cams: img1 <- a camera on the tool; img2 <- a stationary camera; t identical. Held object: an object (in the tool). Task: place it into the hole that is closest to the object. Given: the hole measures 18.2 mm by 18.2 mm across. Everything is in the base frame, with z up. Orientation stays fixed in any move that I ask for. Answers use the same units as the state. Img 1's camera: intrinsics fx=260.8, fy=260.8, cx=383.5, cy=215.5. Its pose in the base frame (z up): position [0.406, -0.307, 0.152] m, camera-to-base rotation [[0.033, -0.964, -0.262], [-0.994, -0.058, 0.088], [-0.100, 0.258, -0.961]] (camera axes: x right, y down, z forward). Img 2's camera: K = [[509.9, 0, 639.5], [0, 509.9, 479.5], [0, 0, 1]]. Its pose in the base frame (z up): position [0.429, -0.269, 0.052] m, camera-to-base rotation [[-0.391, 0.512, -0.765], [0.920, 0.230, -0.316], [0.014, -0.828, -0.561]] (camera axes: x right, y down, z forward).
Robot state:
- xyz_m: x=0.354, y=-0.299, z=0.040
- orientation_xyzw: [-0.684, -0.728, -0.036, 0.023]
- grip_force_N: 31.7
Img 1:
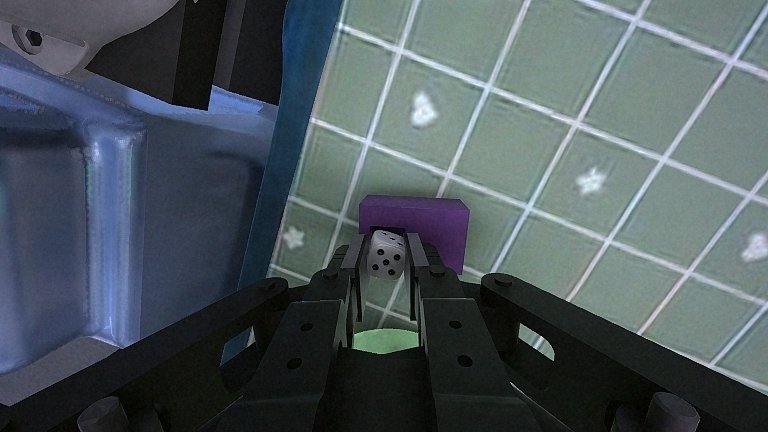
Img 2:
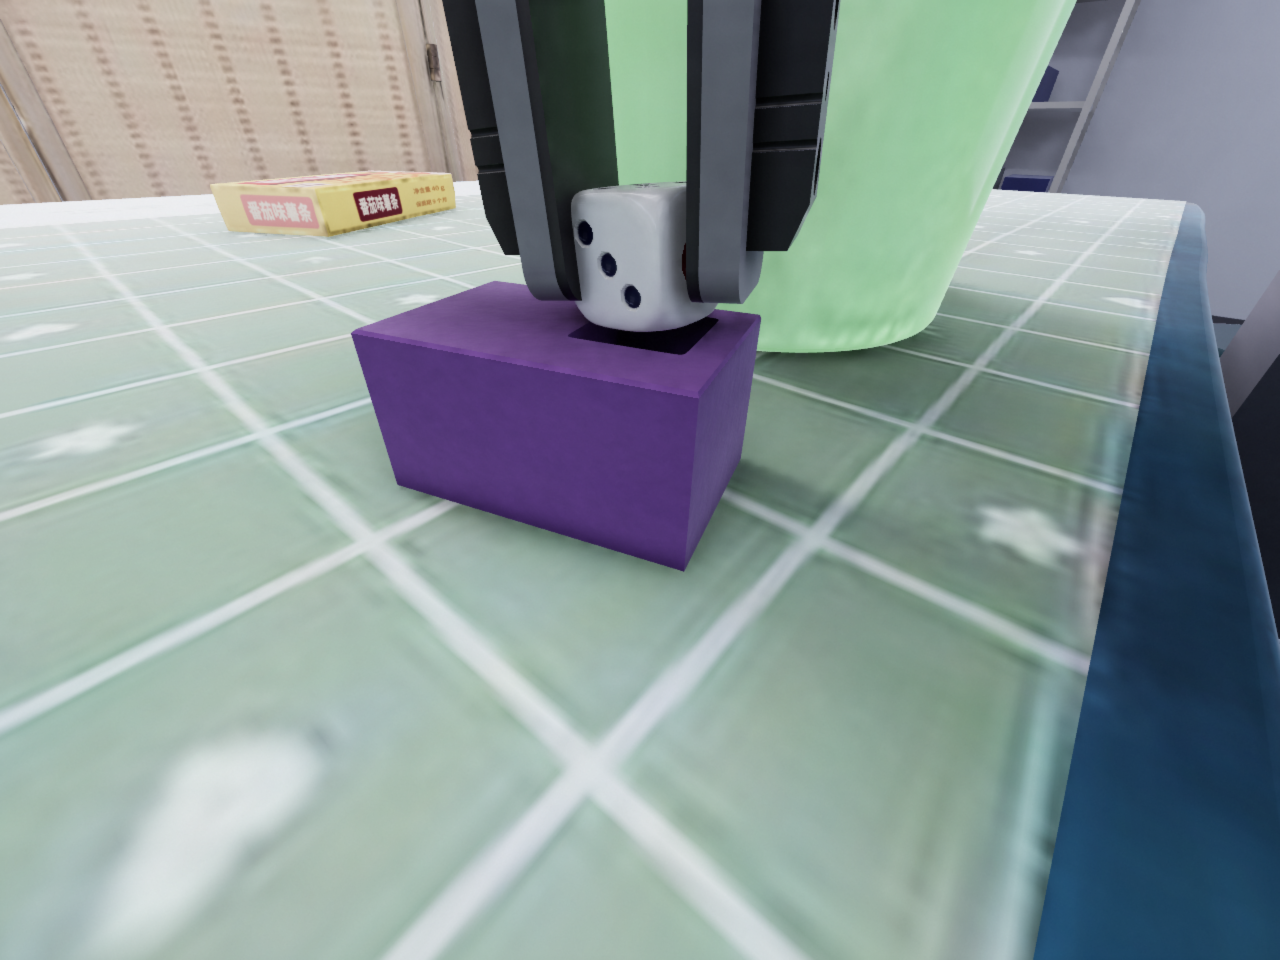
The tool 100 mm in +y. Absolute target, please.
x=0.354, y=-0.199, z=0.040
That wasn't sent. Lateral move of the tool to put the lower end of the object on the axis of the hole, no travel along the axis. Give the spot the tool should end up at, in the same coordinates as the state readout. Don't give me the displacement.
x=0.356, y=-0.299, z=0.040
